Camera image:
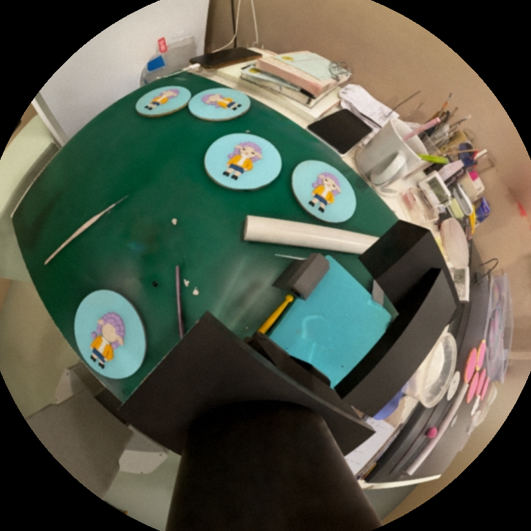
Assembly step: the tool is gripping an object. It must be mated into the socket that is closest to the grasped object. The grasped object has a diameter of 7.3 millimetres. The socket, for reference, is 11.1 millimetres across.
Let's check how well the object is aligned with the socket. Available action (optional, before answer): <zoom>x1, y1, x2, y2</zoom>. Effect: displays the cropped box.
<zoom>240, 240, 340, 340</zoom>
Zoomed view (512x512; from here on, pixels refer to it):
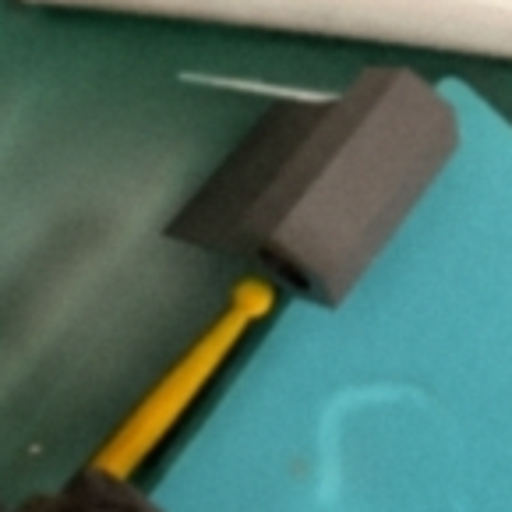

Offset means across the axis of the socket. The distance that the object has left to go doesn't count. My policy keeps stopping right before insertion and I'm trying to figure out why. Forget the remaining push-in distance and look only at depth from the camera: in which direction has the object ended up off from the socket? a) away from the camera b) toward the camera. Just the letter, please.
a

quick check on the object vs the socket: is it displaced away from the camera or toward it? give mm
away from the camera, 4 mm
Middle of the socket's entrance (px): [284, 269]
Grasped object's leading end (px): [264, 278]
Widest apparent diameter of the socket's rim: 65 px
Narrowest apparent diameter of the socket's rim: 18 px
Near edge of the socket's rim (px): [290, 261]
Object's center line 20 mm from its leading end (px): [190, 368]
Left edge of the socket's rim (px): [259, 248]
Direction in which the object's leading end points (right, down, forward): [0.64, -0.72, 0.27]
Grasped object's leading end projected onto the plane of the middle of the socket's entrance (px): [272, 268]
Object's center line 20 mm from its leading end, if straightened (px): [190, 367]
